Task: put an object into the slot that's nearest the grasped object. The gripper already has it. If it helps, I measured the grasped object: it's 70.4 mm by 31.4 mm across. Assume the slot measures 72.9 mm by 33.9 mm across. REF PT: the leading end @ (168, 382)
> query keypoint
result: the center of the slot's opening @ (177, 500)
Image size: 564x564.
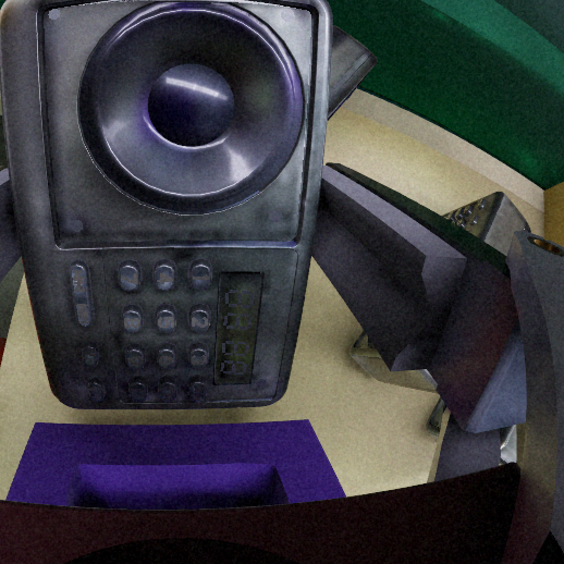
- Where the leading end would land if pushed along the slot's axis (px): (168, 460)
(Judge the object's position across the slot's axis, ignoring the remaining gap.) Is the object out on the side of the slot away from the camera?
Yes
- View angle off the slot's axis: 41°
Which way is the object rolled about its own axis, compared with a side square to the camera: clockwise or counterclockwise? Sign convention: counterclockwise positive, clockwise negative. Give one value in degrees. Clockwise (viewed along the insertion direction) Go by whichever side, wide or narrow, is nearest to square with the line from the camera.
-1
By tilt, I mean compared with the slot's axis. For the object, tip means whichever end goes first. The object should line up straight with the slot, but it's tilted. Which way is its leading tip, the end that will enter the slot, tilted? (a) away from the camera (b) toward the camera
a
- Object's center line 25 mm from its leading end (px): (167, 315)
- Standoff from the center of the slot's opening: 33.9 mm
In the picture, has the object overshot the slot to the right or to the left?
It has overshot to the left.
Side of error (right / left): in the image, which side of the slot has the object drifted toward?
Left
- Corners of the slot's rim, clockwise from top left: (74, 463), (274, 460), (298, 531), (58, 537)
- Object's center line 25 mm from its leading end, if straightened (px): (169, 309)
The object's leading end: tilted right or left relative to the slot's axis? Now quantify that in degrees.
1° right
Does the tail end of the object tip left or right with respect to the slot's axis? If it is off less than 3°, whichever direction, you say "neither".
neither
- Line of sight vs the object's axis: 49°
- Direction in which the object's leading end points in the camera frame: [0.00, 0.85, 0.52]
